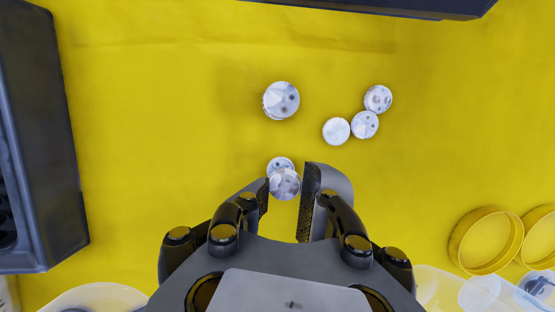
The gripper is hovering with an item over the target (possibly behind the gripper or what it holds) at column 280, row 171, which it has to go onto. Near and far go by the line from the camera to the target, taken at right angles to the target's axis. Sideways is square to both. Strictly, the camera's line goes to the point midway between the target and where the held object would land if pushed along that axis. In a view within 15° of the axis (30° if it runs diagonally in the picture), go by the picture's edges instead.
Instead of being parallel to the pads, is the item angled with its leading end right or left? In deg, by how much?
Unclear from this view: probably between 6° left and 23° right. A closer look or another angle would help.
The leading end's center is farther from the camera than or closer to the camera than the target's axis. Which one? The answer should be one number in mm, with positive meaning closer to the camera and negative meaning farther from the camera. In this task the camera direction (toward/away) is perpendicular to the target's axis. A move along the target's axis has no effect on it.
-0.3
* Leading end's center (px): (284, 183)
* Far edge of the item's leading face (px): (290, 196)
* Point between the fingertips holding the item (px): (284, 185)
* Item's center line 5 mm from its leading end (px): (284, 186)
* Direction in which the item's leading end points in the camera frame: [0.03, -0.31, 0.95]
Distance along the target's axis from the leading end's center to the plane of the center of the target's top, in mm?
Can't tell exactly at this size: probably 19 to 38 mm. A closer look would settle it.
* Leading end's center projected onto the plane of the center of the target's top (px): (279, 172)
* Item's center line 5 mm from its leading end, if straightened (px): (285, 185)
